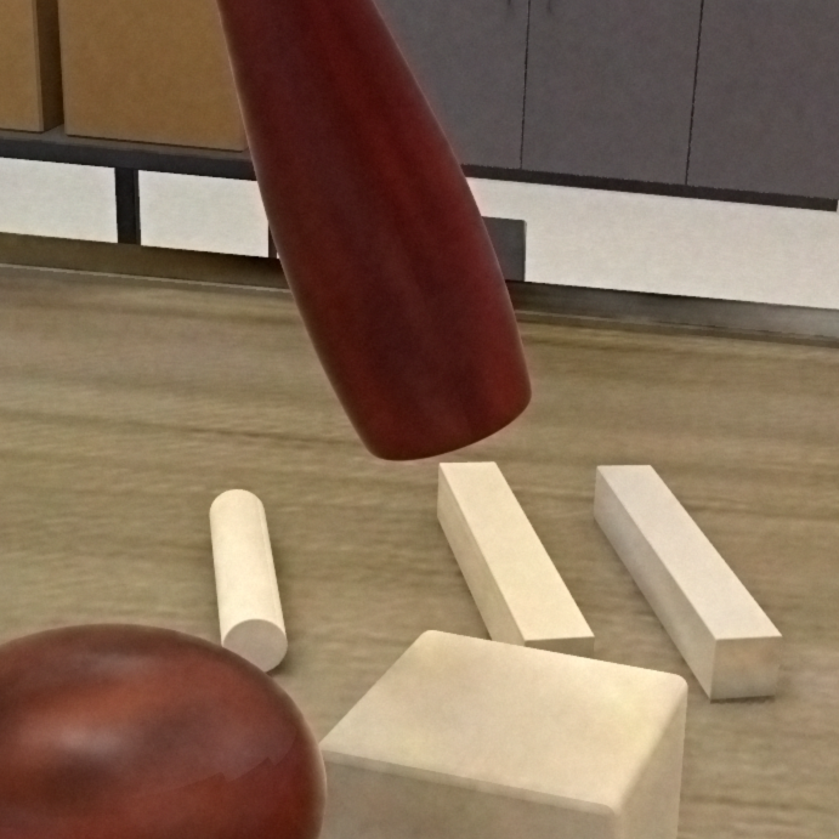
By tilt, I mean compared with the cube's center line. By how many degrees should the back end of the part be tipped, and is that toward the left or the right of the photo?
21°, toward the right.
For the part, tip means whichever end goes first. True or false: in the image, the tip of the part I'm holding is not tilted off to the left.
True
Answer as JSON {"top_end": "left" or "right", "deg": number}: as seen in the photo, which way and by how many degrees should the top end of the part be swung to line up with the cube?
{"top_end": "right", "deg": 21}
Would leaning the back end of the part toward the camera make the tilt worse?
Yes
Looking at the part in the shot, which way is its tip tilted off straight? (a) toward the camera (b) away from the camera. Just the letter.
b
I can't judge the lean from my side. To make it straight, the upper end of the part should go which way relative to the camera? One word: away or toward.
away
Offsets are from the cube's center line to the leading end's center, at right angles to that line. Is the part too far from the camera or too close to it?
Too far from the camera, by 8 mm.
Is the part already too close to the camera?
No
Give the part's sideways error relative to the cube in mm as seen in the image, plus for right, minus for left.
-7 mm
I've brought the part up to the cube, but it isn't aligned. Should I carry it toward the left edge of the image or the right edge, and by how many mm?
The right edge, 7 mm
